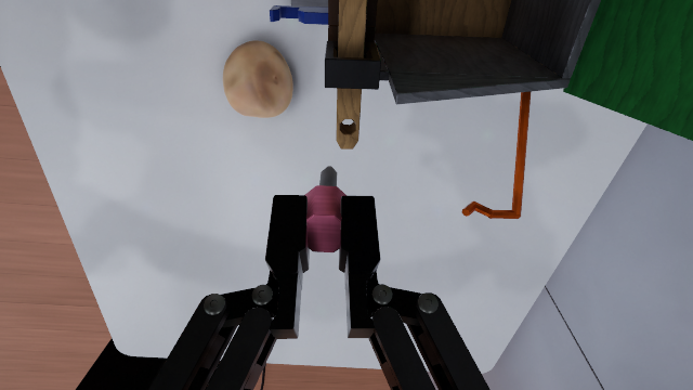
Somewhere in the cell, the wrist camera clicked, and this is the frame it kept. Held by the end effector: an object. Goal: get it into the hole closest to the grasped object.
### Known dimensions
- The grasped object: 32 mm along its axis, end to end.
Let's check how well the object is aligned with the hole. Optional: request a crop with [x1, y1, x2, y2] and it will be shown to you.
[260, 100, 410, 250]
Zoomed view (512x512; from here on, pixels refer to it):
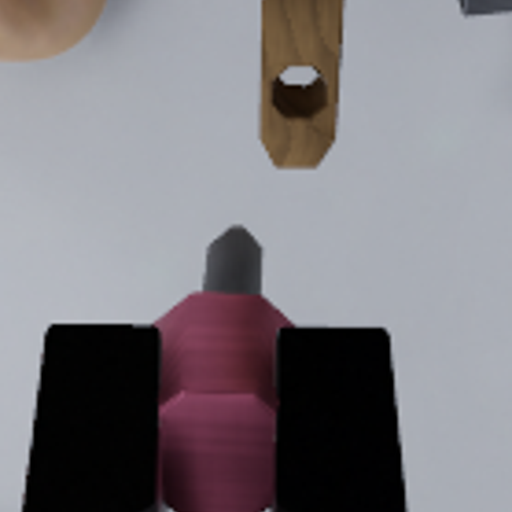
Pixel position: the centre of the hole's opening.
(299, 92)
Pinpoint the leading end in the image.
(237, 234)
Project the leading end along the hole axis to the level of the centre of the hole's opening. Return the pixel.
(243, 86)
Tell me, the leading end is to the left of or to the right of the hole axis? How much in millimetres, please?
Left, 6.4 mm
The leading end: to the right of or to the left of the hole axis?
Left
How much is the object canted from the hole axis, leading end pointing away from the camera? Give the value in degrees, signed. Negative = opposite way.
1
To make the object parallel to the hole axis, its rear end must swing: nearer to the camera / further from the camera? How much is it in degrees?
Further, 1°
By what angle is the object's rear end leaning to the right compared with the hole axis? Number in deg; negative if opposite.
-1
